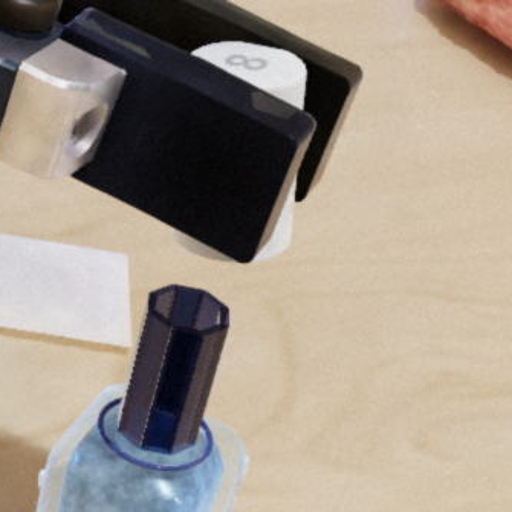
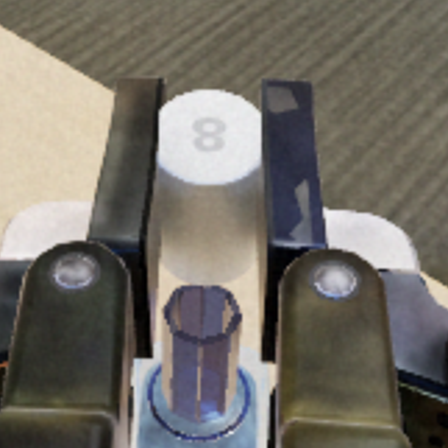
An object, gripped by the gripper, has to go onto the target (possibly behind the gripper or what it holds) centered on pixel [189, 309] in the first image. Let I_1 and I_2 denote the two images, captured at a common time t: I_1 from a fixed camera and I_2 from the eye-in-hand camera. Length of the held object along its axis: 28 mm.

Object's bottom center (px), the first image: [230, 235]
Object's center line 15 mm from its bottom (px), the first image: [239, 143]
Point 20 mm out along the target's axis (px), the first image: [218, 199]
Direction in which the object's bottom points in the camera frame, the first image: [-0.04, 0.85, 0.52]
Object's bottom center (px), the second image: [207, 237]
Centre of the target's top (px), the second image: [202, 312]
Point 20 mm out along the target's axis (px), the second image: [205, 233]
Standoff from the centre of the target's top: 15 mm
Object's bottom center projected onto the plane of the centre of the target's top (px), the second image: [204, 296]
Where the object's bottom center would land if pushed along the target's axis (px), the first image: [207, 318]
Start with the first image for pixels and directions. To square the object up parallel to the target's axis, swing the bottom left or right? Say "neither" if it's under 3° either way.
Left
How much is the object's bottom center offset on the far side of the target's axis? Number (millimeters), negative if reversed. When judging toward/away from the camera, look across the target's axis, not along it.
-1
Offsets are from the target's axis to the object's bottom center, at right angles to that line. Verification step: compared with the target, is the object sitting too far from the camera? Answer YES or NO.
NO
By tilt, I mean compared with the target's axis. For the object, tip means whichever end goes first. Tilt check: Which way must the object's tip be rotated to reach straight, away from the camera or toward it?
The tip must be rotated 3° away from the camera.
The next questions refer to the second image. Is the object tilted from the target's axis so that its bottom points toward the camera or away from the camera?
Away
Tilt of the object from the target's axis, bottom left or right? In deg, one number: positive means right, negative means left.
1
